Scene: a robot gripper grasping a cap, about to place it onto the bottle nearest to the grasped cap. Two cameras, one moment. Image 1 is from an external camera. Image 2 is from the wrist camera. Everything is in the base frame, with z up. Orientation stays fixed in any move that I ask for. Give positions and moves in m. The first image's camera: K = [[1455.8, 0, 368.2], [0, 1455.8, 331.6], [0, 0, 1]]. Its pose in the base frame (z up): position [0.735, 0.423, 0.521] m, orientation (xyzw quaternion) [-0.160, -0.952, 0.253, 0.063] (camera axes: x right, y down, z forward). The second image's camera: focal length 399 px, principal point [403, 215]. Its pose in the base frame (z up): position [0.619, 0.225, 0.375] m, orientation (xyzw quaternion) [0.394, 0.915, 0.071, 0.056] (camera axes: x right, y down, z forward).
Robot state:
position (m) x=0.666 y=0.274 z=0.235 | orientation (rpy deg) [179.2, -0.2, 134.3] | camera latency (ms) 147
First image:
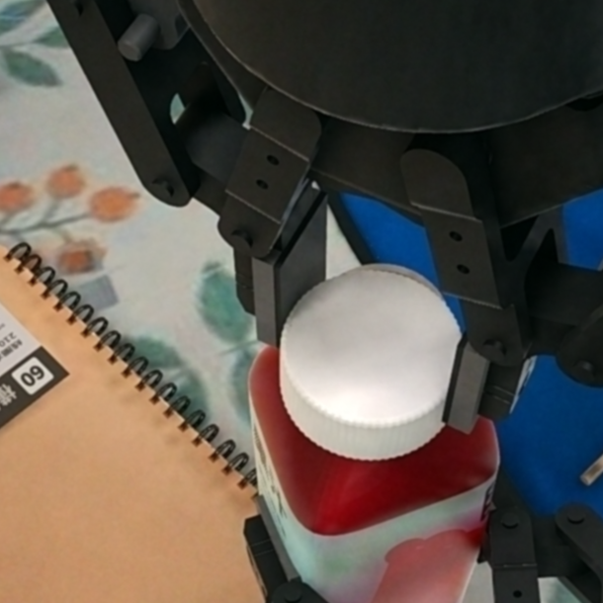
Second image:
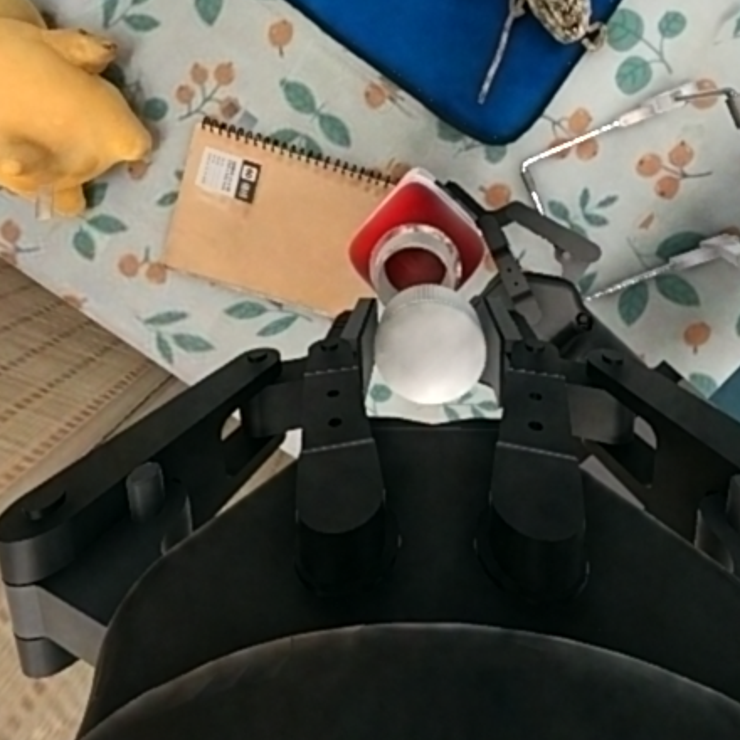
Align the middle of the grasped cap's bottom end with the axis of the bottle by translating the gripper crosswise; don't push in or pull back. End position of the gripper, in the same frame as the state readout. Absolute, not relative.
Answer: x=0.656 y=0.256 z=0.235
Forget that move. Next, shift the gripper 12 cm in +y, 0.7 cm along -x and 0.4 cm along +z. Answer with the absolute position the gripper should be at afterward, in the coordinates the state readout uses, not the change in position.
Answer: x=0.659 y=0.394 z=0.239
